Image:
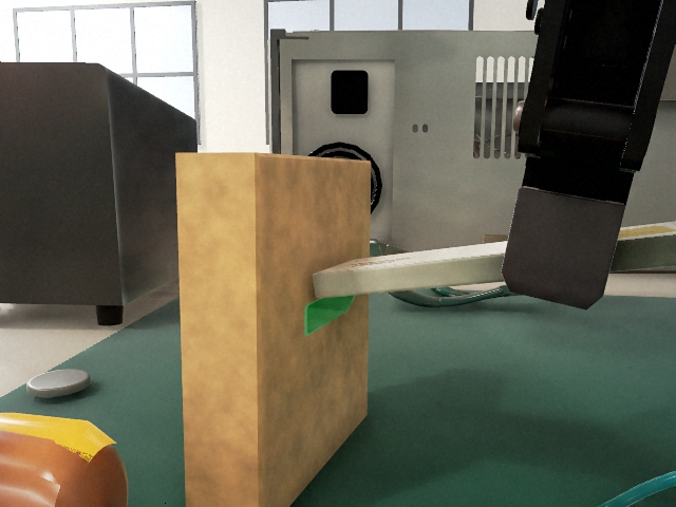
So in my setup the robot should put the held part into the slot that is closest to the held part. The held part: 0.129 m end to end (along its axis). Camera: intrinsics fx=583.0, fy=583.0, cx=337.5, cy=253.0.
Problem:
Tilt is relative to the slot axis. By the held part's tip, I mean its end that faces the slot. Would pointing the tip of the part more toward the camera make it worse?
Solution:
No

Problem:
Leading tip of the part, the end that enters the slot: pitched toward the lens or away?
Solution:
Away

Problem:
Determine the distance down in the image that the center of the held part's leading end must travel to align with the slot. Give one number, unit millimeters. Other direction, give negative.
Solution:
7.9

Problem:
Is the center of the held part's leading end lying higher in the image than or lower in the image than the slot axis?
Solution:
higher

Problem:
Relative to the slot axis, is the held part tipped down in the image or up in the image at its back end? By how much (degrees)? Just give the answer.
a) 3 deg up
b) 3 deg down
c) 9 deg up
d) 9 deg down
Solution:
c

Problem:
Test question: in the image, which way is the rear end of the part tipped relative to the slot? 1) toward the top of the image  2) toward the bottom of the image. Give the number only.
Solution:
1

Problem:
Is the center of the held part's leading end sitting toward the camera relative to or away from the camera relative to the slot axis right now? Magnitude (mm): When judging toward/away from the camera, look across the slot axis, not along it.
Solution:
3.5 mm toward

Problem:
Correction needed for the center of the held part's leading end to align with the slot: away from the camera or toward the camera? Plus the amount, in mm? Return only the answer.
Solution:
3.5 mm away
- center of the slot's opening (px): x=332, y=306
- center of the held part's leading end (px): x=339, y=276
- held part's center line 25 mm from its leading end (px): x=434, y=265
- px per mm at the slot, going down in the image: 3.9
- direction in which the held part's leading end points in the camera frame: [-0.90, 0.11, 0.41]
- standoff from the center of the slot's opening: 2.5 mm
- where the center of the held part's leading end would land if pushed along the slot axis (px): x=330, y=275
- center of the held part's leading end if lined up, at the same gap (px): x=341, y=307
